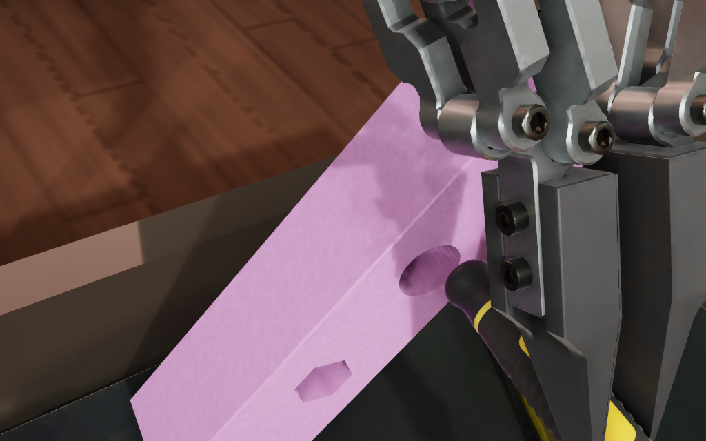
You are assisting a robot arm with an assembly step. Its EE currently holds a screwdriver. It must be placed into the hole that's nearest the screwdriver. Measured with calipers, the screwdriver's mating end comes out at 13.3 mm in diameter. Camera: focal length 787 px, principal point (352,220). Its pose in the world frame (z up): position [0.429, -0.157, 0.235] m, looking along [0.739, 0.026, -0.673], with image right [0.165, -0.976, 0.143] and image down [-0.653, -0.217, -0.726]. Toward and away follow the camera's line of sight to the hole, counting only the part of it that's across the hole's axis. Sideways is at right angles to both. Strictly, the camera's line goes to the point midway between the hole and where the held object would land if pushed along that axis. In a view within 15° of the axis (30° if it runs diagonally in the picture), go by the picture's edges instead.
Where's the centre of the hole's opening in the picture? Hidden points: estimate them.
(429,271)
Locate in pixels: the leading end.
(462,275)
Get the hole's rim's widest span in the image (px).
70 px
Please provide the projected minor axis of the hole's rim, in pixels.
37 px
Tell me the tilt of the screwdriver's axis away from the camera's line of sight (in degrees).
56.8°
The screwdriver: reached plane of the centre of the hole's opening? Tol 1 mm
No
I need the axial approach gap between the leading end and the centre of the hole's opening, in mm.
11.1 mm
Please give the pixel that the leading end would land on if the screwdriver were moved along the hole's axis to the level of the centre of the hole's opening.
(439,243)
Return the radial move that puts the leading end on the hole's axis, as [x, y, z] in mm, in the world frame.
[-0.2, 0.2, -9.8]
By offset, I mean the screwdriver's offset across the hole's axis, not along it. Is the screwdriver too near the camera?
Yes
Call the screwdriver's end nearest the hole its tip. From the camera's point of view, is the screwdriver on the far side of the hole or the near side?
The near side
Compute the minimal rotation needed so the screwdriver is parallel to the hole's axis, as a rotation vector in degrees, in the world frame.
[3, -4, -1]
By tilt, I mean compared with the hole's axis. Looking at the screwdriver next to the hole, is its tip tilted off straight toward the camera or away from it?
Its tip is tilted off away from the camera.
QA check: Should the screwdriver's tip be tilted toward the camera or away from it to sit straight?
The tip should be tilted 3.3° toward the camera.
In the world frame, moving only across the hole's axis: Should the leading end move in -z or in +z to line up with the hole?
-z
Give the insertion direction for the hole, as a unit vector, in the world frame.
[0.81, 0.59, 0.00]
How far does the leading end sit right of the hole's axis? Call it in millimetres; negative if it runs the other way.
5.9
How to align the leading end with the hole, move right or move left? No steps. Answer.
Left
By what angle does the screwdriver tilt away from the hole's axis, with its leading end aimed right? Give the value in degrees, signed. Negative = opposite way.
-3.2
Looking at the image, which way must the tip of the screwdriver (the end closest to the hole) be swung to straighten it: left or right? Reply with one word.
right
